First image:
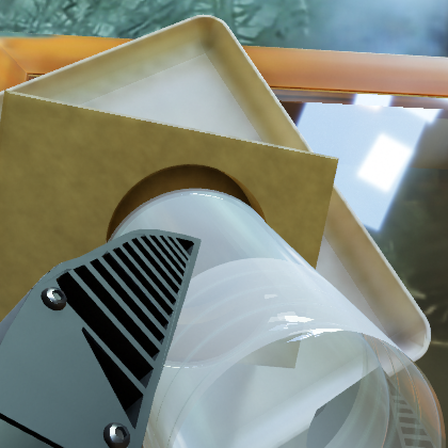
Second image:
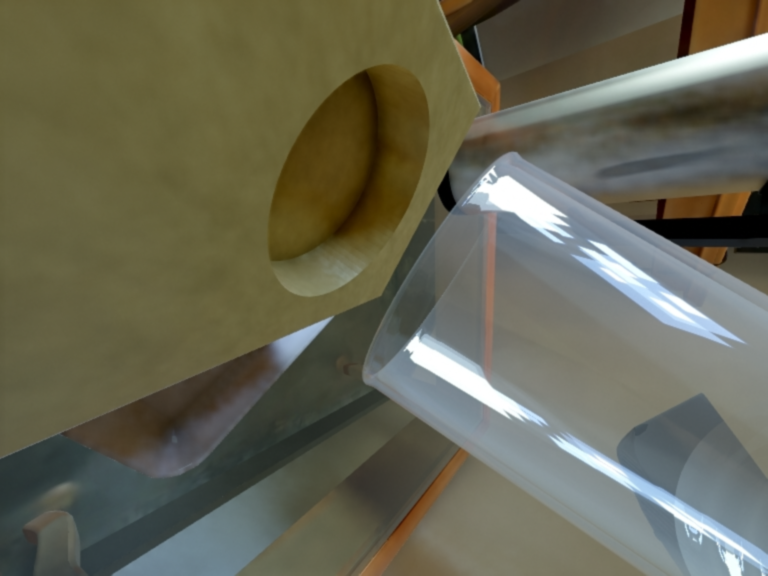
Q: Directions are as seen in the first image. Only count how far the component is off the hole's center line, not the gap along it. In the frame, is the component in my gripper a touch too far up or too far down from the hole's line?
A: down

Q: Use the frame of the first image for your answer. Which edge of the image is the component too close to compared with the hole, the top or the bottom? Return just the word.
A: bottom

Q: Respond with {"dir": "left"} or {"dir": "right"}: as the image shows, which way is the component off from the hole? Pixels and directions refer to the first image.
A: {"dir": "left"}
